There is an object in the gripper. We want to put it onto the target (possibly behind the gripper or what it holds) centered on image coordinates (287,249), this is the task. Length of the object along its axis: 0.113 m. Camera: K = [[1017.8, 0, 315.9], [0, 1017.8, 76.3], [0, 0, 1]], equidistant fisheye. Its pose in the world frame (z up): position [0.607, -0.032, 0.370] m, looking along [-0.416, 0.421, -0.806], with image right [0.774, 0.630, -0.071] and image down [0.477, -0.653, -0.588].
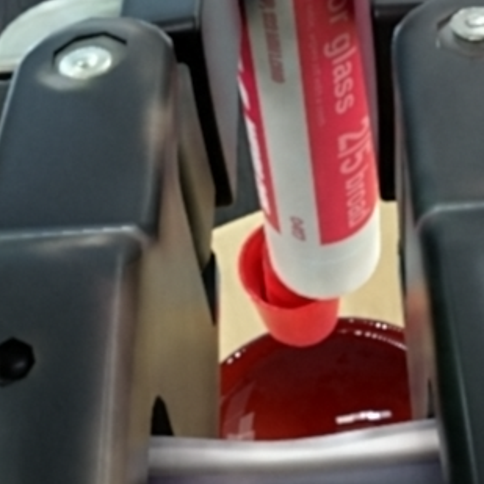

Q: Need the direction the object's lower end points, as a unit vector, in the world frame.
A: [0.04, -0.06, -1.00]
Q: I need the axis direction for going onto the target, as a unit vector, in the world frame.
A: [0.00, 0.00, -1.00]
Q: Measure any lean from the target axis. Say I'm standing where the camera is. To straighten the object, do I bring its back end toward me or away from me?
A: Toward
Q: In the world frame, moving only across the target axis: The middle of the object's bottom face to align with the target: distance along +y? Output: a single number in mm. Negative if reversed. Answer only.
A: -2.4
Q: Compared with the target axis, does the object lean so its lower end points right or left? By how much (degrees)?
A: Left, 1 deg
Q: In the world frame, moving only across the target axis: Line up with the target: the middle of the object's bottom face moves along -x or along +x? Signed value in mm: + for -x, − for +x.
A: 6.7
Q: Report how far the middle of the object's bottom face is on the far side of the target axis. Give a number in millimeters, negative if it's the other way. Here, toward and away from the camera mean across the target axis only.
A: -3.5
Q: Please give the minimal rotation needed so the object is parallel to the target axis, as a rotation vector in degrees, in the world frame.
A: [3, 2, 0]
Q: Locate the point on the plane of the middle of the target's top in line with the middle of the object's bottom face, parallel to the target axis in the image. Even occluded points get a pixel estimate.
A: (326, 260)
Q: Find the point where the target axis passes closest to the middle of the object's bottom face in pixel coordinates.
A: (285, 241)
